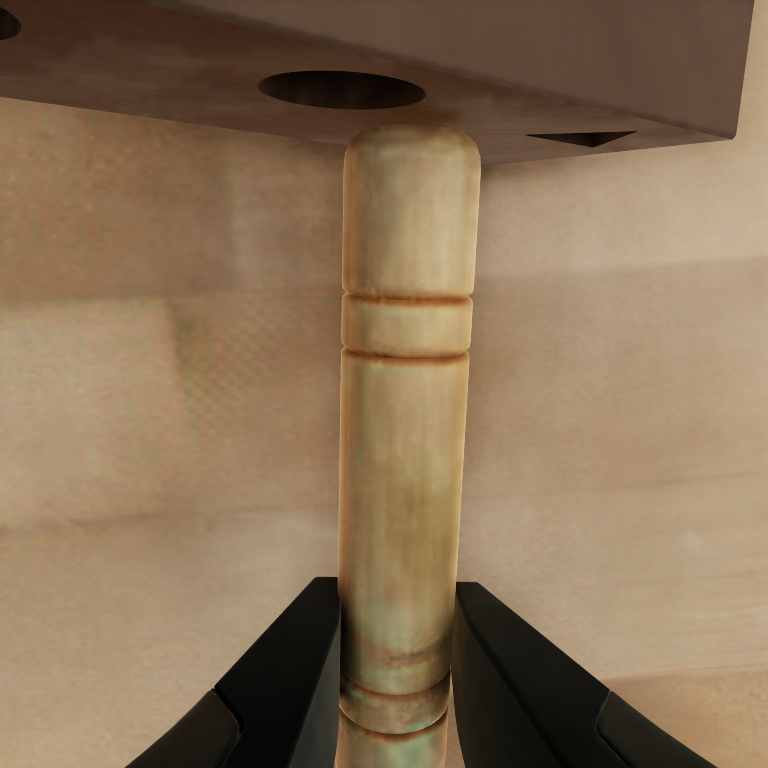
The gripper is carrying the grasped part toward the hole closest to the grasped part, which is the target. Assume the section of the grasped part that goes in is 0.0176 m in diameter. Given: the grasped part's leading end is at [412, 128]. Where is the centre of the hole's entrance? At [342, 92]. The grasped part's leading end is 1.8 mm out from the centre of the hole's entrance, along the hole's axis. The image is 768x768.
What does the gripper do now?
Shift the grasped part 8.3 mm to the left and 10.1 mm nearer to the camera. Then push it straight in.
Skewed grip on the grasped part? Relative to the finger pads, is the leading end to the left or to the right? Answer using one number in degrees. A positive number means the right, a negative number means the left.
-1
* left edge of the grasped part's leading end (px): [351, 127]
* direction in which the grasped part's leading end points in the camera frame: [0.02, -0.97, -0.23]
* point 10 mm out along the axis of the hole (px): [339, 187]
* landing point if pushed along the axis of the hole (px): [413, 113]
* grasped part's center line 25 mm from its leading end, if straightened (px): [403, 329]
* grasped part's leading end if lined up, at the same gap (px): [341, 109]
